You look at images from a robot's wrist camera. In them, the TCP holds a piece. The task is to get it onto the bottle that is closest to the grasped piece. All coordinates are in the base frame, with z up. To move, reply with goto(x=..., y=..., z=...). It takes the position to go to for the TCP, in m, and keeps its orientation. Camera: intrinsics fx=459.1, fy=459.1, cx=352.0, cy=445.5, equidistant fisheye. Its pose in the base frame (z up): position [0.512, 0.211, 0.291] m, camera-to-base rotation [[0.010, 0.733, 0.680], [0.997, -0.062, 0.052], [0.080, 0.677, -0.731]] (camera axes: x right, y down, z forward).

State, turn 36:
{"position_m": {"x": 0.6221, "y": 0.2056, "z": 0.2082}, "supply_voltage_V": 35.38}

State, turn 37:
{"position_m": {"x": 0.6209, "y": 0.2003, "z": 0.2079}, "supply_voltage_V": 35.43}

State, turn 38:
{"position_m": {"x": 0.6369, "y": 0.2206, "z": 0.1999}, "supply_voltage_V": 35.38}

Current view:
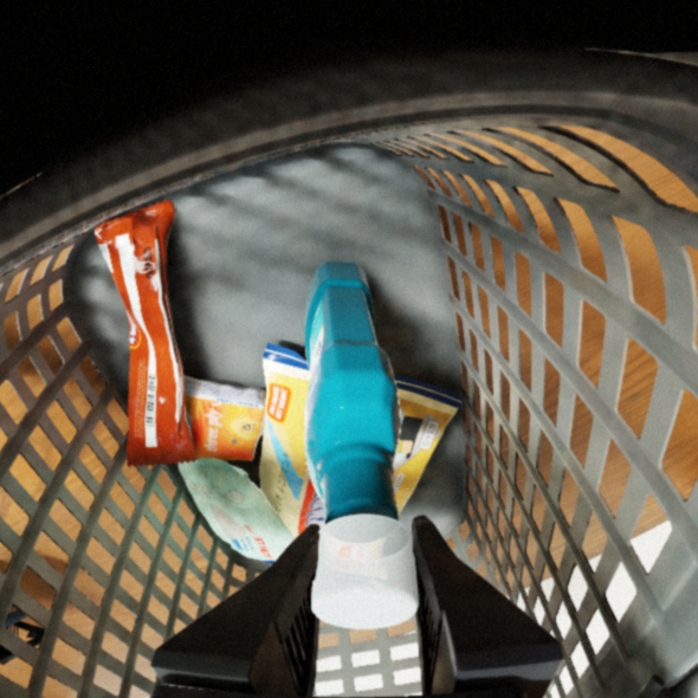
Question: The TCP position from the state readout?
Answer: {"x": 0.6369, "y": 0.2206, "z": 0.1999}
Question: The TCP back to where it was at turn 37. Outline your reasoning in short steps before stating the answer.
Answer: Now at {"x": 0.6369, "y": 0.2206, "z": 0.1999}
Move by {"x": -0.0160, "y": -0.0203, "z": 0.0080}
x: 0.6369 - 0.0160 = 0.6209
y: 0.2206 - 0.0203 = 0.2003
z: 0.1999 + 0.0080 = 0.2079
Final answer: goto(x=0.6209, y=0.2003, z=0.2079)
